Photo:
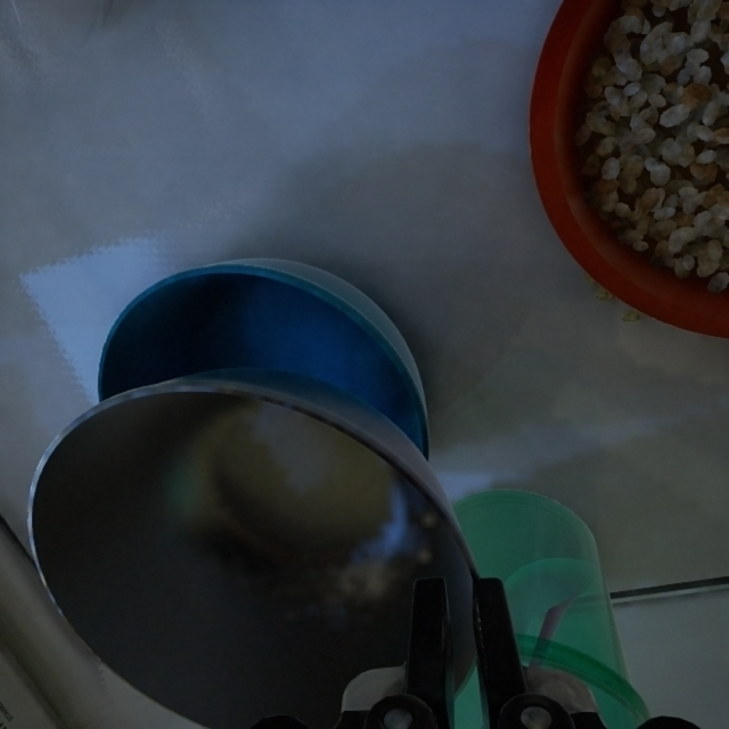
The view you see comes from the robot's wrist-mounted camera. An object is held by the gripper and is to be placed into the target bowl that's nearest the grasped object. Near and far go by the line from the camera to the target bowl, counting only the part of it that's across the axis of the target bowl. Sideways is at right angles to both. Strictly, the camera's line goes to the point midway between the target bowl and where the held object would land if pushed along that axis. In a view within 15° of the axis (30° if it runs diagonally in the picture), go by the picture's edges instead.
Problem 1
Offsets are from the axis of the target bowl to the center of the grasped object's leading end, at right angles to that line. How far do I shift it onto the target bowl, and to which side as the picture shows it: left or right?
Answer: 20 mm to the left
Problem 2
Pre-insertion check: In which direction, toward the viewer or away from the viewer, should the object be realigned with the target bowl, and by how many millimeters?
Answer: Toward the viewer, 5 mm
